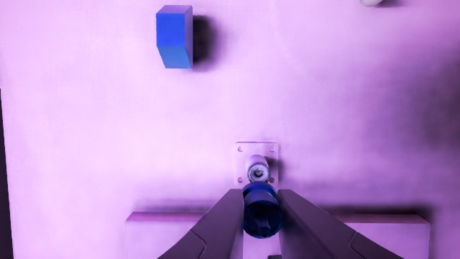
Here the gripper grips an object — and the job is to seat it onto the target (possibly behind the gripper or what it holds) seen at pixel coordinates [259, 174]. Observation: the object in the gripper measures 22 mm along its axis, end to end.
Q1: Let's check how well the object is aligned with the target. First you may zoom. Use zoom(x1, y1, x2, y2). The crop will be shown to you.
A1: zoom(210, 150, 310, 250)
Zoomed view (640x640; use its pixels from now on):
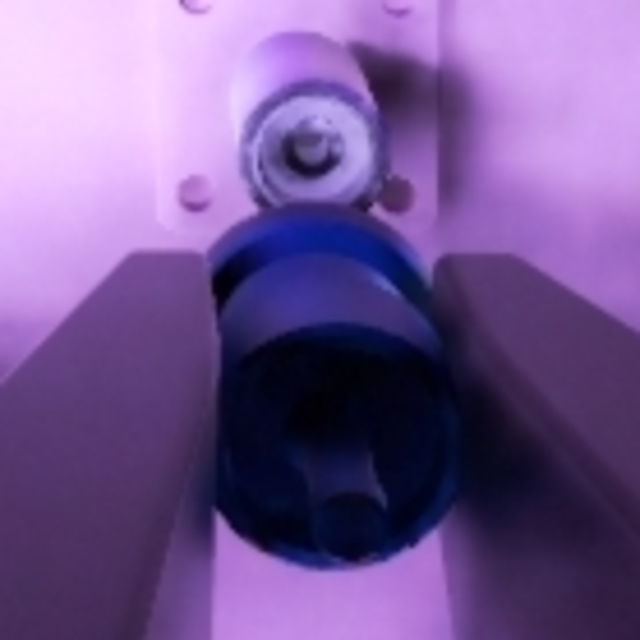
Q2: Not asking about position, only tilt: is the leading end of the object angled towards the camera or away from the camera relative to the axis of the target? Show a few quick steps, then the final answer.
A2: If it were straight, the object would be seen about 19° from end-on
It's seen about 25° from end-on
Its tail end leans 25 - 19 = 6° away from the camera, so its leading end points towards the camera
Final answer: Towards
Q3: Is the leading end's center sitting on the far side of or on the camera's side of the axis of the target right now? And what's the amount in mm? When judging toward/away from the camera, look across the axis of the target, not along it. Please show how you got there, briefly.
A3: Leading end at (309, 318), target at (315, 157)
Gap along the axis ≈ 2.5 mm
Pushed straight on, it lands at (306, 303)
Its miss has a component of 139.8 px away from the camera
Scale that way ≈ 17.85 px/mm
Offset = 139.8 / 17.85 = 7.8 mm
Final answer: Far side, 7.8 mm
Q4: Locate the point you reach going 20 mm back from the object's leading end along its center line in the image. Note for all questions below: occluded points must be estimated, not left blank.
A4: (347, 509)
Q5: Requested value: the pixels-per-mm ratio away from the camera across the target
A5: 18.0
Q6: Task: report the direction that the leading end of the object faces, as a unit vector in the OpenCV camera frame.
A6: [0.00, -0.21, 0.98]
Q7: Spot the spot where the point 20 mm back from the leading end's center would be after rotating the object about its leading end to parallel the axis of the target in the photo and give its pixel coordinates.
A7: (339, 467)
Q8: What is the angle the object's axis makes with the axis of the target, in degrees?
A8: 6 deg
